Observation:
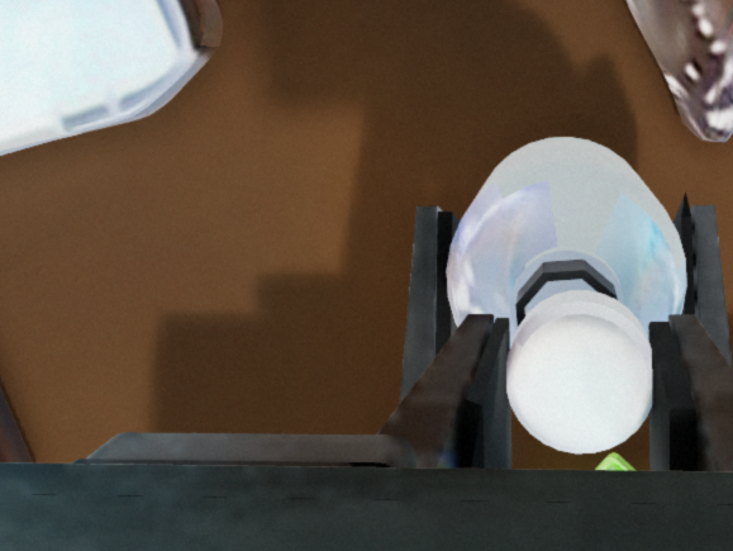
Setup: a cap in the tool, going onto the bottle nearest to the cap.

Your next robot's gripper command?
Swing the cap's tail end 3.1 deg toward the bottom of the picture, pivoting on its leading end. Shift the cap 2.0 mm left and 5.6 mm toward the top of the picture. Then guide it straight on.

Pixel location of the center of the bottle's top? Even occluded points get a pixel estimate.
(567, 321)

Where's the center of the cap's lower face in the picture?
(580, 360)

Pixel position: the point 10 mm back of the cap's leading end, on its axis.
(580, 376)

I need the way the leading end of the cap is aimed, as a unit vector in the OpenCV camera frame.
[0.07, 0.01, 1.00]

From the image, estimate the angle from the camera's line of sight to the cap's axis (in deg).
12.6

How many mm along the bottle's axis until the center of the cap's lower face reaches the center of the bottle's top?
Hard to tell when looking along the axis: probably 0 to 12 mm. A look from the side would help.

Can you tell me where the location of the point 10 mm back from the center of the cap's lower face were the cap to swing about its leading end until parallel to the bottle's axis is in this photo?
(582, 379)

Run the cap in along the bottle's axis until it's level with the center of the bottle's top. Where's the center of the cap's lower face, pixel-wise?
(580, 356)
